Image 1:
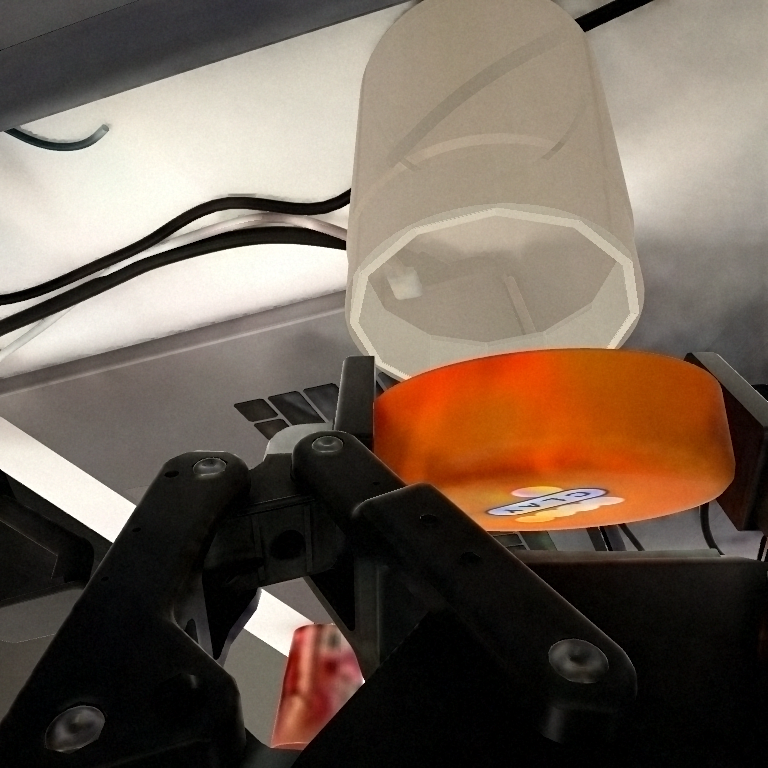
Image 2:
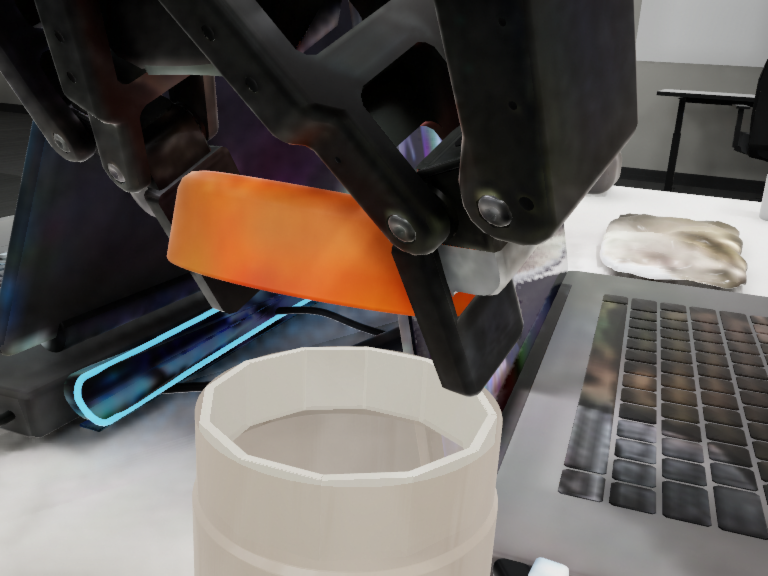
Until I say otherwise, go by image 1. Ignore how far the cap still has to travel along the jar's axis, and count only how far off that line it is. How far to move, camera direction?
4.3 mm toward the camera.

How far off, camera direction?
4.3 mm too far from the camera.

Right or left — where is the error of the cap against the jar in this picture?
Right

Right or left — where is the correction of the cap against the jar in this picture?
Left

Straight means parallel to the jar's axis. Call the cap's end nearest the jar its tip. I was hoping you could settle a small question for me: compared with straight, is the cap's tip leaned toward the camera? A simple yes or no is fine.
Yes

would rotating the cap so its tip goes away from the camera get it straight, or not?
yes

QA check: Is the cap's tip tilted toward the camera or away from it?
The tip is tilted 15° toward the camera.
